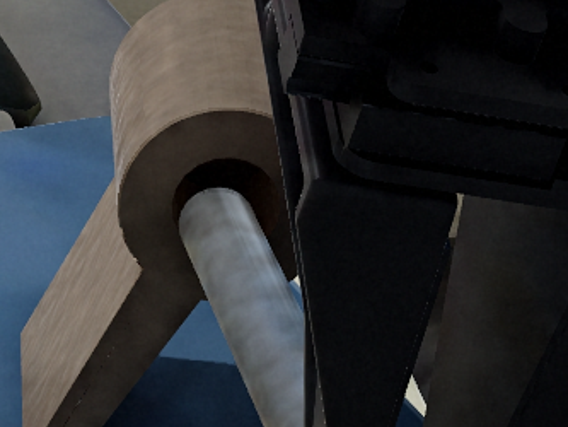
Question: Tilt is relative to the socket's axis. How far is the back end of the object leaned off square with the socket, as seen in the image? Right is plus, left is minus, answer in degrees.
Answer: 7°
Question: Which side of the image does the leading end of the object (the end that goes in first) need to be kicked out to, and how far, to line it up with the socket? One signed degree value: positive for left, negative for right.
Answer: -7°
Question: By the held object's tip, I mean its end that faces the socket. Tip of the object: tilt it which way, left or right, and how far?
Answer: 7° to the right
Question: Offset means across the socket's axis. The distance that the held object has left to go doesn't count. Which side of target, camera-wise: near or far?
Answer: Far.
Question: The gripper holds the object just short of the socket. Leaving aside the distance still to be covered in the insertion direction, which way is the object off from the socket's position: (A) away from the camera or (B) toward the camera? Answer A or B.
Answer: A
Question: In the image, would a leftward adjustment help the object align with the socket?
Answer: No
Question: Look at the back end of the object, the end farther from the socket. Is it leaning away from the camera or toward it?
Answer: Toward it
